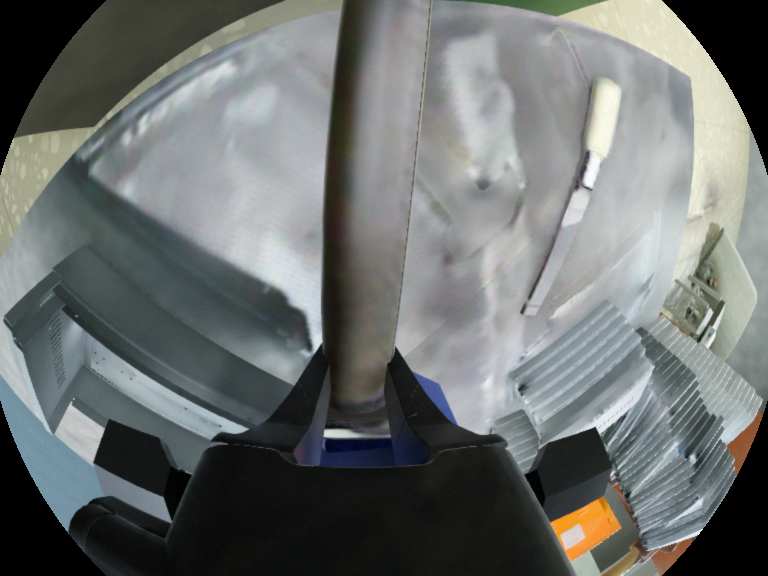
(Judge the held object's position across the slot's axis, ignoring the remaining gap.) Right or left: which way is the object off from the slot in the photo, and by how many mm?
Left, 5.8 mm

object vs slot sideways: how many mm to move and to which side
5.8 mm, right

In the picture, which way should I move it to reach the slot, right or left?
right

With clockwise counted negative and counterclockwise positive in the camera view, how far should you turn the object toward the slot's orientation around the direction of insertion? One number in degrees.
+6°

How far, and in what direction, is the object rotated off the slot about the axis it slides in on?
6 degrees clockwise

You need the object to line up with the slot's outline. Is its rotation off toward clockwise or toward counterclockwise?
It's off toward clockwise.

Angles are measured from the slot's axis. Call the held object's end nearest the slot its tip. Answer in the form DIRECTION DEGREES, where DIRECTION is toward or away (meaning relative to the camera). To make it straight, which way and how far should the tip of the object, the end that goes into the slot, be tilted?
toward 5

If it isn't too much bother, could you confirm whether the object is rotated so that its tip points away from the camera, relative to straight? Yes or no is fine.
Yes
